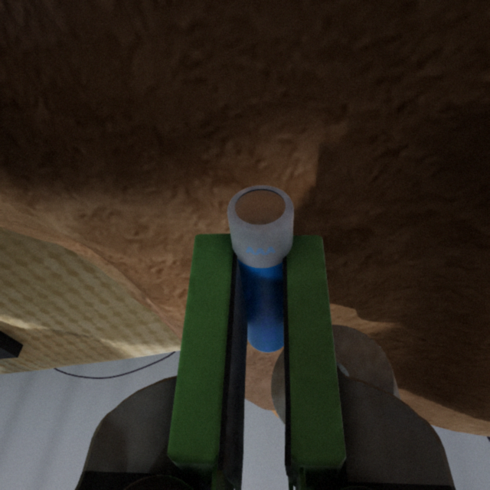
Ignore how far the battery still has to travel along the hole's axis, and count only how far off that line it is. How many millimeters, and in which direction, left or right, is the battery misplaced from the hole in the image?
9.3 mm, left

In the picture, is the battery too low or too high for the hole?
It's too high in the picture.

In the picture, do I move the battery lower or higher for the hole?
Move it lower in the picture.

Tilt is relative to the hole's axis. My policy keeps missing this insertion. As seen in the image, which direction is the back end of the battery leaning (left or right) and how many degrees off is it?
Right, 18 degrees

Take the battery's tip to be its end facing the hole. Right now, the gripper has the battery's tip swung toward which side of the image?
Left
